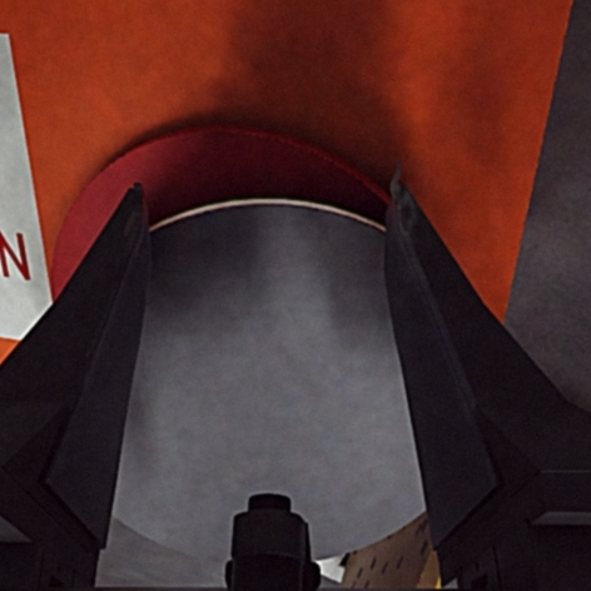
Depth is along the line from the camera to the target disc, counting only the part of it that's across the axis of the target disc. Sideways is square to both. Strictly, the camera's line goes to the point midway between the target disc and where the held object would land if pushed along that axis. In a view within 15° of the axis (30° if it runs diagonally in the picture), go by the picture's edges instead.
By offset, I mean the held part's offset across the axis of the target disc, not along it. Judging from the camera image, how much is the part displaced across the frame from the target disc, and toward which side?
14.9 mm toward the right
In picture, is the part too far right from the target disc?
Yes
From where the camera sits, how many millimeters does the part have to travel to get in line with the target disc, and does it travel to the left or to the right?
14.9 mm, to the left
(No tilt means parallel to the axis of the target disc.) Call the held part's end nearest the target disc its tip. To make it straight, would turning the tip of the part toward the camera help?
Yes
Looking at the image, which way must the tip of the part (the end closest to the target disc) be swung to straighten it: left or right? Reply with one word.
right
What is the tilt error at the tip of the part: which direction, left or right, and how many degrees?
Left, 12°
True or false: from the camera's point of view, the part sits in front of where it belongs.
False
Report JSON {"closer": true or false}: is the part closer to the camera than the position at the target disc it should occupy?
{"closer": false}
